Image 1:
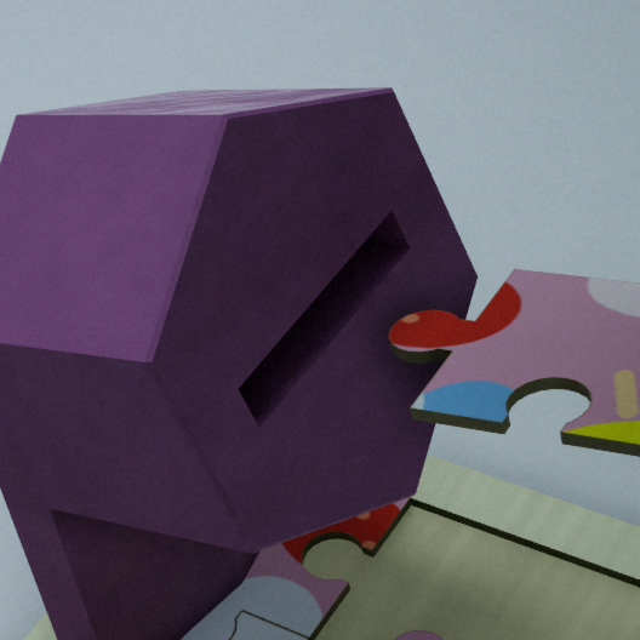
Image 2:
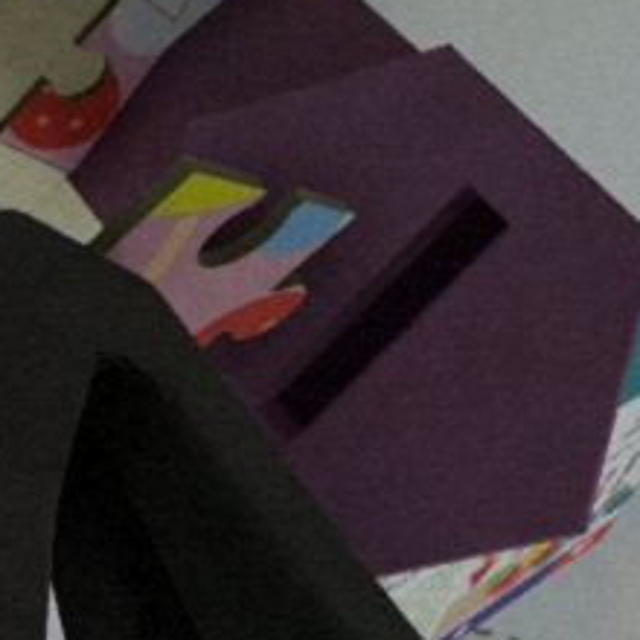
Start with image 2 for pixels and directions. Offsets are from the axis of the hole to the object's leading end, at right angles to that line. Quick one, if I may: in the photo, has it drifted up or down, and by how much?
Up, 1.1 mm

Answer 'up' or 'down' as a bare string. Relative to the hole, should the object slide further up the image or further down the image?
down

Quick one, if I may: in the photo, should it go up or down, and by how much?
Down, 1.1 mm

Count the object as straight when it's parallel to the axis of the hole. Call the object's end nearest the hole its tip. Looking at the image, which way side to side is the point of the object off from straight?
Right

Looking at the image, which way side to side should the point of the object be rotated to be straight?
Left

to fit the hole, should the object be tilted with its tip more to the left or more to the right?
left

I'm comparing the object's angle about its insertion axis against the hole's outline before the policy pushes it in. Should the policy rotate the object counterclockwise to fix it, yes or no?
Yes.

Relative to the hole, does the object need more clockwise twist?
No.

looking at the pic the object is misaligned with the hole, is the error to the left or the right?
to the left

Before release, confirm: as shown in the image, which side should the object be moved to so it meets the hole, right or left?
Right
